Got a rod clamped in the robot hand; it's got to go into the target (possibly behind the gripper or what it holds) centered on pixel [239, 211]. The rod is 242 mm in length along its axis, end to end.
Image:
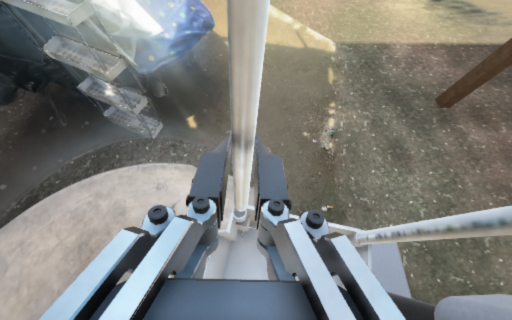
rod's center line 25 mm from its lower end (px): [241, 196]
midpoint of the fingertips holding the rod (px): [243, 133]
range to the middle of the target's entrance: 26.9 cm
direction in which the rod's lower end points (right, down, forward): [-0.07, 0.54, 0.84]
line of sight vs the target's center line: 10 degrees
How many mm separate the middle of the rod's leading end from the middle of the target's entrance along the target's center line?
Hard to tell from nearly end-on: probably 31 to 59 mm. A look from the side would help.
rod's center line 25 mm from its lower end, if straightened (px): [240, 200]
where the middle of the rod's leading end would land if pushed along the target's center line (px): [241, 211]
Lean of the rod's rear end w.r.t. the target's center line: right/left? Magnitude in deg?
right, 1 degree
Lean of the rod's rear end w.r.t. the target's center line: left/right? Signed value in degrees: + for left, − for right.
-1
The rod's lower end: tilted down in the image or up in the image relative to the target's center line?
down
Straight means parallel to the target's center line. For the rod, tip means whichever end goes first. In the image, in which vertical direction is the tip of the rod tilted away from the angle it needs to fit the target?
Down
